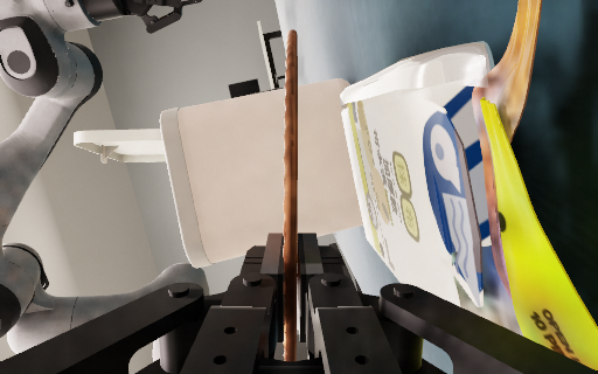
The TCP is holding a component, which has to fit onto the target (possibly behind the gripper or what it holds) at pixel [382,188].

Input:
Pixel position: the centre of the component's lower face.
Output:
[296, 206]

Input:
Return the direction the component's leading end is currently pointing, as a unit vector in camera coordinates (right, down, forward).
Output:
[1.00, 0.00, 0.01]

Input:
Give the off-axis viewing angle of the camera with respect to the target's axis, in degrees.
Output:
78 degrees

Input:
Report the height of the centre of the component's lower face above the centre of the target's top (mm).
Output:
44 mm

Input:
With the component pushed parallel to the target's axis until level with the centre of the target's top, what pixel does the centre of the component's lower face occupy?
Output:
[384, 187]

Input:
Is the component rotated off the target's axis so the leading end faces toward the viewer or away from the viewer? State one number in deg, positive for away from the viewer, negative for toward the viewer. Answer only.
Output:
0

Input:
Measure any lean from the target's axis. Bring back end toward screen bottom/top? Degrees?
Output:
Toward screen bottom, 13°

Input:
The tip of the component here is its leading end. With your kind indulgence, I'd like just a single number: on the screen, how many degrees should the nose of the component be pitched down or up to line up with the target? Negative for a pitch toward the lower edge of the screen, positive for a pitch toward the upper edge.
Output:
+13°

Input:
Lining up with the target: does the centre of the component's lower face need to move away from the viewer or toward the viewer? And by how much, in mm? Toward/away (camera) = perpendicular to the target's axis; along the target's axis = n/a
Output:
Hard to tell from this view: probably between 1 mm toward and 10 mm away. I'd look again from closer, or from another side.
